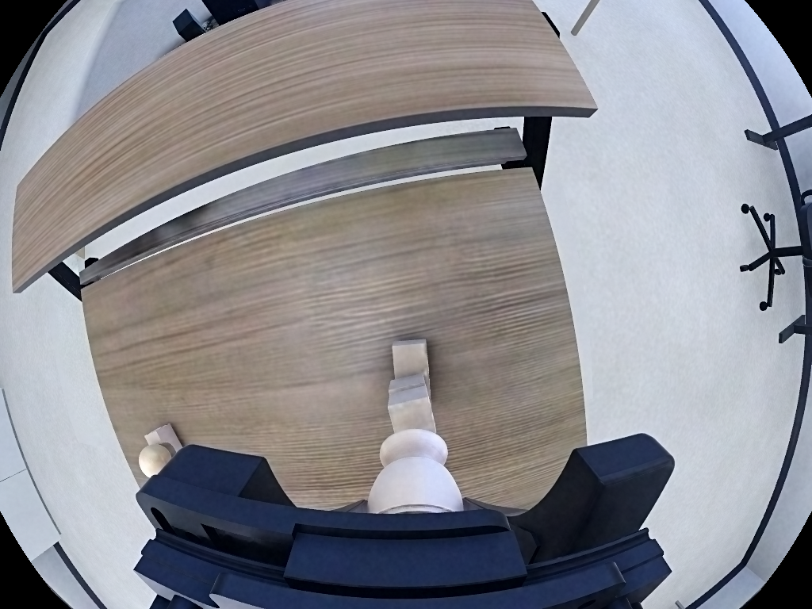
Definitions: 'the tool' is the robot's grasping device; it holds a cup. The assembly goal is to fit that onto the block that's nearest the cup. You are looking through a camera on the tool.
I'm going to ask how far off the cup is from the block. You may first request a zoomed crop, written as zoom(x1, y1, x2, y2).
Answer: zoom(300, 350, 510, 560)
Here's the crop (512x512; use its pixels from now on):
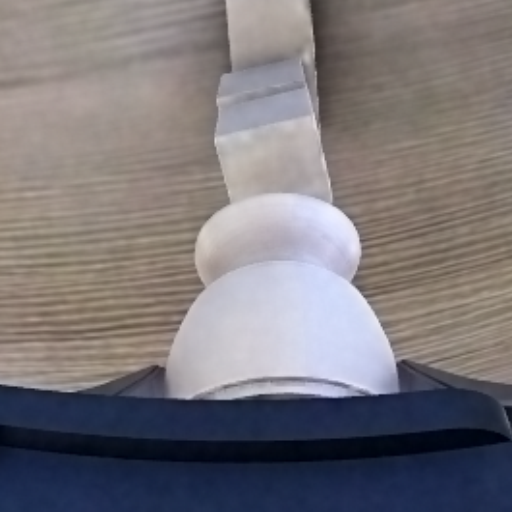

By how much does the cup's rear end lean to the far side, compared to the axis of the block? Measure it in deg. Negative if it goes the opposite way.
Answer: 14.9

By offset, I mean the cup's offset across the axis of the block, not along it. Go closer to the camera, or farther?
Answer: Closer.

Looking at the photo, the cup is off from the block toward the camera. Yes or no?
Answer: No

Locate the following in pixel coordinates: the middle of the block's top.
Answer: (274, 173)

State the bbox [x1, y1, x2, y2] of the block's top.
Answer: [211, 115, 335, 228]

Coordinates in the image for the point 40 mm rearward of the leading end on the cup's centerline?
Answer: (281, 377)

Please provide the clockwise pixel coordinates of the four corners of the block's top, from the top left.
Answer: (211, 138), (312, 115), (335, 206), (237, 228)

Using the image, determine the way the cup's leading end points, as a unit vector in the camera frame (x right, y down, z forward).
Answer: [0.00, -0.29, 0.96]

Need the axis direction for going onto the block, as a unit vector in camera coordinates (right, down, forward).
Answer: [0.00, -0.03, 1.00]

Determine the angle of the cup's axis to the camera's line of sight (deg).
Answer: 44.0°

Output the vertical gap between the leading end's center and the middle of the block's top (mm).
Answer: 34.3 mm

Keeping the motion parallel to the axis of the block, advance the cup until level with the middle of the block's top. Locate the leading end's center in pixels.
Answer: (274, 196)

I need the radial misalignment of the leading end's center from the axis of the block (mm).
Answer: 7.4 mm
